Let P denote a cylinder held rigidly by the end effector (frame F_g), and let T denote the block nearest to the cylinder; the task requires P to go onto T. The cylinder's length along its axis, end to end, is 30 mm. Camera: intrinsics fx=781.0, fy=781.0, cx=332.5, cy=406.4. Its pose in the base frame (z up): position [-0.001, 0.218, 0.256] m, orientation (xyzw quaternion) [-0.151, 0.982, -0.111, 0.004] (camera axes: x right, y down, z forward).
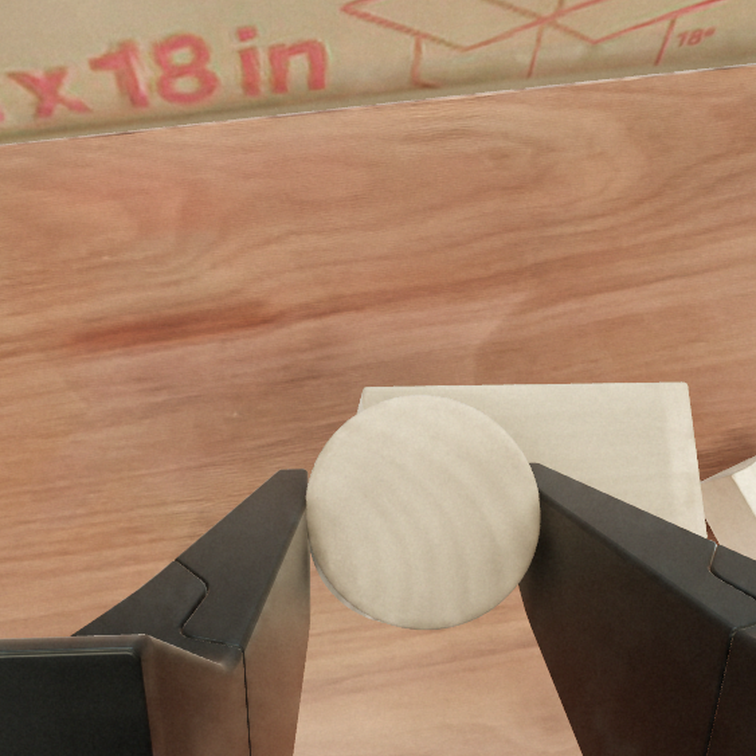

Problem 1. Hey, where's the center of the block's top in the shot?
(533, 462)
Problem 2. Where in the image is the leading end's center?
(398, 530)
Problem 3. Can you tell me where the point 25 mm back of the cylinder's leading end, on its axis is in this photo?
(419, 516)
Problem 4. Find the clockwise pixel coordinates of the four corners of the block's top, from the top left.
(361, 385), (689, 380), (710, 541), (367, 549)
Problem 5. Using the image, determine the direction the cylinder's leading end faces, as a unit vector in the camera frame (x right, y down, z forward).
[-0.02, 0.23, 0.97]
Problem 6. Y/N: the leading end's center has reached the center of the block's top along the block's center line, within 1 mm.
no
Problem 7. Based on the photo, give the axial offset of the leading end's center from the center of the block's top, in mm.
14 mm
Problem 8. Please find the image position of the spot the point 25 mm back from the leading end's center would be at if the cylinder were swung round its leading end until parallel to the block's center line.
(420, 517)
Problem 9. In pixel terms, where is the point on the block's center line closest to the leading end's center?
(557, 448)
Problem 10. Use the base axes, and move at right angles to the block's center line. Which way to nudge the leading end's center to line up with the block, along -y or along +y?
-y
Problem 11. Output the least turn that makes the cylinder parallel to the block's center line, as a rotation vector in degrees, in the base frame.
[0, 0, 0]
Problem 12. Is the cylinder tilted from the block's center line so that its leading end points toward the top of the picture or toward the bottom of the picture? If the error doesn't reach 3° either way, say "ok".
ok
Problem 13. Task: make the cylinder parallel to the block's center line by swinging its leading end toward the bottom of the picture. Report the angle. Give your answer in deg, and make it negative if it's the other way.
0
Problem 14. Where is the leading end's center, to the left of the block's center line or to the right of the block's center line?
left
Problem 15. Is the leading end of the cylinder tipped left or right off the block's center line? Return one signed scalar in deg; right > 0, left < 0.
0
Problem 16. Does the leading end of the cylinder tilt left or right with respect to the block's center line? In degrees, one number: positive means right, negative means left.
0
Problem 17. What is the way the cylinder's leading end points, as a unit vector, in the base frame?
[-0.01, 0.01, -1.00]
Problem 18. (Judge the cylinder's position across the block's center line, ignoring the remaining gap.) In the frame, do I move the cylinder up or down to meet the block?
up
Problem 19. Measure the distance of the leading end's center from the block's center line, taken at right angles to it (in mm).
29 mm
